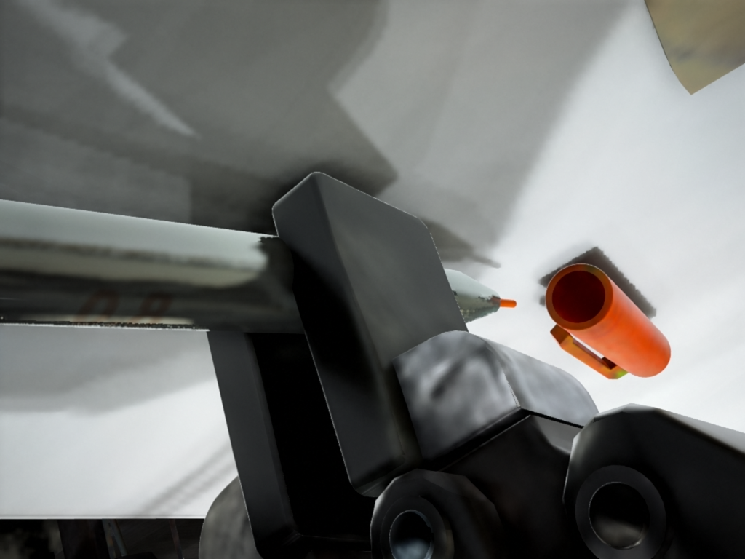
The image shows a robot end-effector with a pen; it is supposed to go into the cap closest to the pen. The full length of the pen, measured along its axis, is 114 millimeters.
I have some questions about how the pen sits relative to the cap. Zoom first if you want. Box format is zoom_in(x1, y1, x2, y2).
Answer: zoom_in(400, 200, 620, 420)
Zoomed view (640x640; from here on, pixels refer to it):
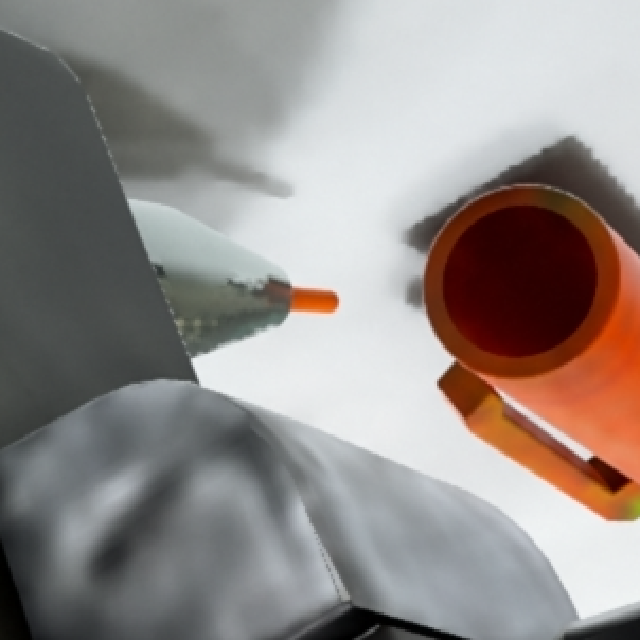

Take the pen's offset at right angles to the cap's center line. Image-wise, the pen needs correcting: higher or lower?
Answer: Higher

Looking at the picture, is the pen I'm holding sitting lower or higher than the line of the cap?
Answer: lower

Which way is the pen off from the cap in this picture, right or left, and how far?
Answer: Left, 7.2 mm

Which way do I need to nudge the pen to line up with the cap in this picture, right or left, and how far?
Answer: Right, 7.2 mm

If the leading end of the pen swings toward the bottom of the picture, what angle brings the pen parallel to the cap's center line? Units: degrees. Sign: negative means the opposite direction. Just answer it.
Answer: 9

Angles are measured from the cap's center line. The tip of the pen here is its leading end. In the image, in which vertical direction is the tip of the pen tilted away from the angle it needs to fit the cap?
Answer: Up

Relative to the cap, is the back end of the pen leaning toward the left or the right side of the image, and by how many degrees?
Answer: Toward the left side, 9 degrees

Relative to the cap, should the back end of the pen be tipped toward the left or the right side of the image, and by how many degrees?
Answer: Toward the right side, 9 degrees

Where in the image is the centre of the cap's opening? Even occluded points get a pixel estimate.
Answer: (518, 280)

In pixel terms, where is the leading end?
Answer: (328, 301)

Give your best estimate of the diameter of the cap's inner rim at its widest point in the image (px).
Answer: 159 px

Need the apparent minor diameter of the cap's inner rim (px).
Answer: 149 px

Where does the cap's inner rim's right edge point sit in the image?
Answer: (597, 271)

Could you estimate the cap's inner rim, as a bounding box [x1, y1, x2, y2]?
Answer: [442, 205, 597, 357]

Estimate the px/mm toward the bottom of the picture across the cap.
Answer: 15.8

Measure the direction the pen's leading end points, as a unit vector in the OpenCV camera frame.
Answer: [0.59, 0.06, 0.80]

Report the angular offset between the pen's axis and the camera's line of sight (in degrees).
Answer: 27 deg

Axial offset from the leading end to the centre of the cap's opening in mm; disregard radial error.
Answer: 14.9 mm

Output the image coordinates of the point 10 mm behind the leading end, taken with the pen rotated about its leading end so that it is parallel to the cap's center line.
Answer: (267, 261)

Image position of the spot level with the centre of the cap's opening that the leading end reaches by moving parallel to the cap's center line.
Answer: (407, 354)

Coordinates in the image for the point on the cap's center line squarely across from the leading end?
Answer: (448, 221)
